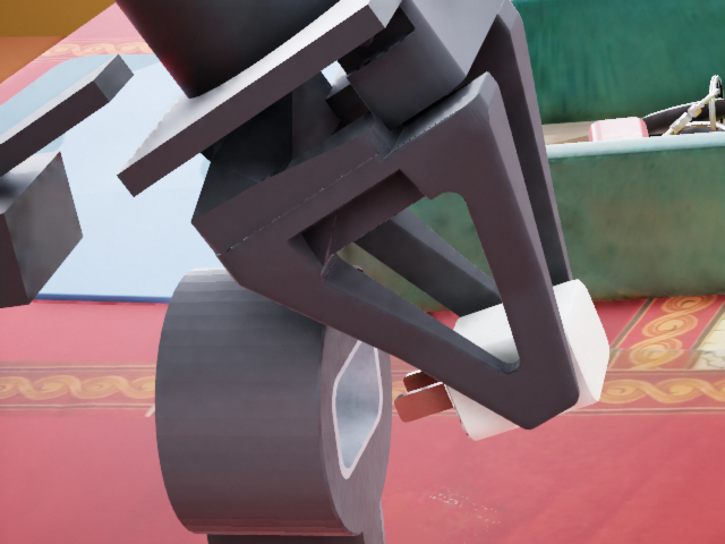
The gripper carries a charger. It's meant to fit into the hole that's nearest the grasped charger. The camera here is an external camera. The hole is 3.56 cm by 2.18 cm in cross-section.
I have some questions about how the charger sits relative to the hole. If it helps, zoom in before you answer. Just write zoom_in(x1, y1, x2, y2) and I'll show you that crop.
zoom_in(260, 184, 620, 544)
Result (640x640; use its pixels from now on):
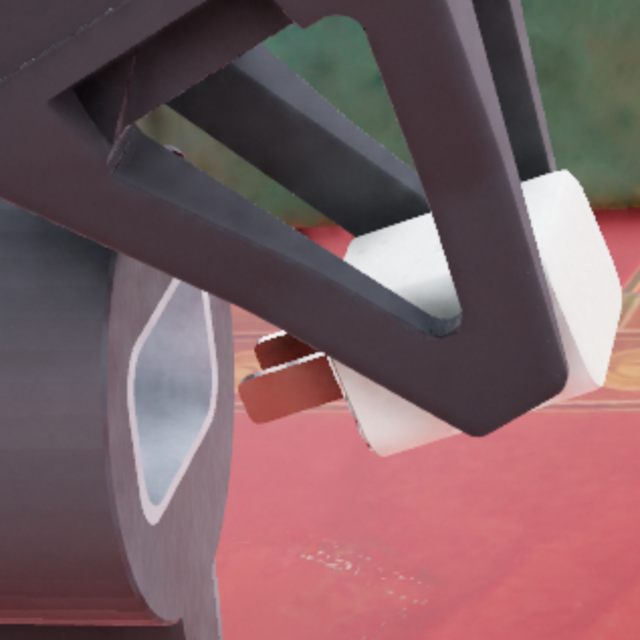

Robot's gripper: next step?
Swing the charger's tail end 17.0° down in the image and 3.4° away from the camera, pivoting on its leading end. Then slide it straight in.

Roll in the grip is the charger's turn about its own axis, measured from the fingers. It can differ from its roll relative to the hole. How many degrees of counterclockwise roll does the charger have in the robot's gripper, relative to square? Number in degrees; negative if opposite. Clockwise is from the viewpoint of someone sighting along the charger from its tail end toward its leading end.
-1.1

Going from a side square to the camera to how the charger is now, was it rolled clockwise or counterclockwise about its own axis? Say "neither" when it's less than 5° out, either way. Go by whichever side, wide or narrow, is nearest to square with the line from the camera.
counterclockwise
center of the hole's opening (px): (174, 384)
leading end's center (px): (253, 383)
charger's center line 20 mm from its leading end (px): (395, 337)
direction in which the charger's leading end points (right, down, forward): [-0.90, 0.31, 0.30]
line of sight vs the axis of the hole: 74.3°
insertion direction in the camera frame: [-0.96, 0.02, 0.27]
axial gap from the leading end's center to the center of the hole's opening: 10.6 mm
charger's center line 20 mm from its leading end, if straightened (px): (404, 382)
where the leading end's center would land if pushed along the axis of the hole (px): (173, 383)
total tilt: 17.3°
